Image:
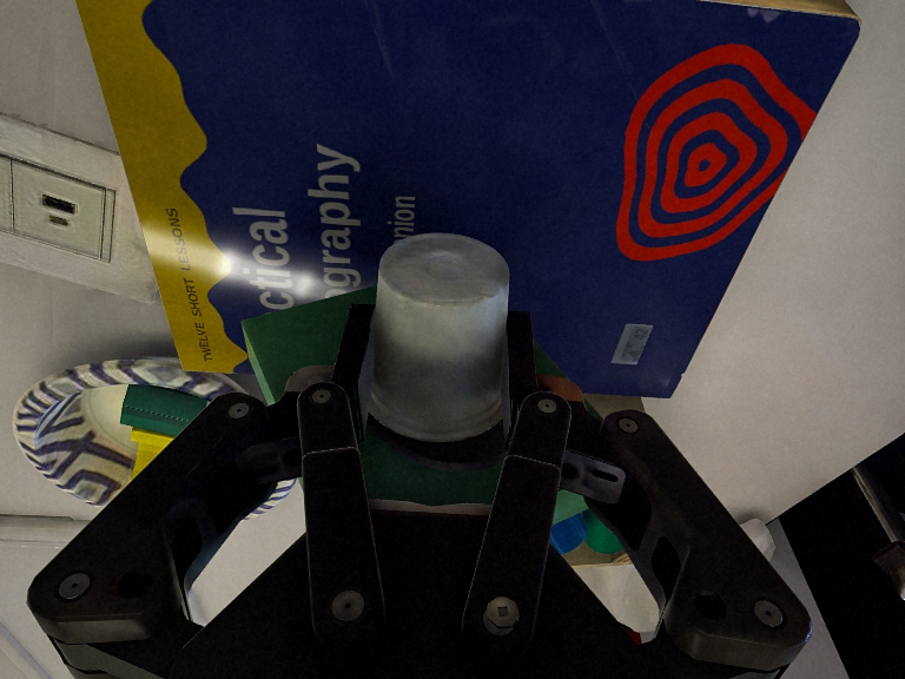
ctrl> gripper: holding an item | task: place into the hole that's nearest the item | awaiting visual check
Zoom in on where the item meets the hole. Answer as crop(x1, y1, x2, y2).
crop(250, 220, 590, 560)
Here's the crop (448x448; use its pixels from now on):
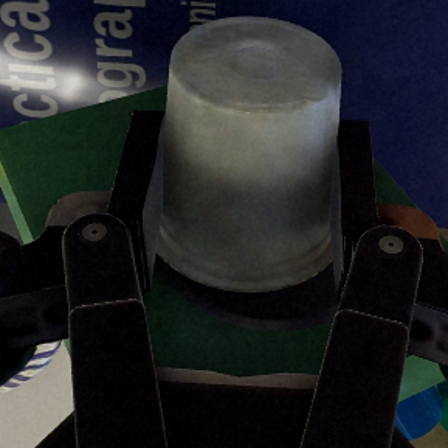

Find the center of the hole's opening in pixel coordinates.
[270, 232]

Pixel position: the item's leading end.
[245, 213]

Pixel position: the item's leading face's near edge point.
[237, 292]

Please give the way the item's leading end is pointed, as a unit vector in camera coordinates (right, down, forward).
[-0.07, 0.76, 0.64]

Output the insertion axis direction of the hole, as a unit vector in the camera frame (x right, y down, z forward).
[-0.06, 0.73, 0.68]

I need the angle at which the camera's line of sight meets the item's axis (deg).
46 deg

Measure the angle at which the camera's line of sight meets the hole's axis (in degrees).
42 deg

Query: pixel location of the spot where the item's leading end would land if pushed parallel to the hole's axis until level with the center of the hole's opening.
[245, 218]

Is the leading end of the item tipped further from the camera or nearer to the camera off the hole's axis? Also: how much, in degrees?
Nearer, 3 deg

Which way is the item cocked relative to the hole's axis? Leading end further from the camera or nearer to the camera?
Nearer

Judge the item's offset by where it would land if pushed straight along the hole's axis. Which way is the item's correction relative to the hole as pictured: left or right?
Right

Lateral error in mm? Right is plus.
-6.5 mm

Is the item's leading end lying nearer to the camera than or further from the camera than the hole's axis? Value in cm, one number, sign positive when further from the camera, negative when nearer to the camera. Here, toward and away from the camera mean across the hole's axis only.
0.40

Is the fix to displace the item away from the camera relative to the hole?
No

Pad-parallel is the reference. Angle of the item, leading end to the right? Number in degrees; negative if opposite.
-1
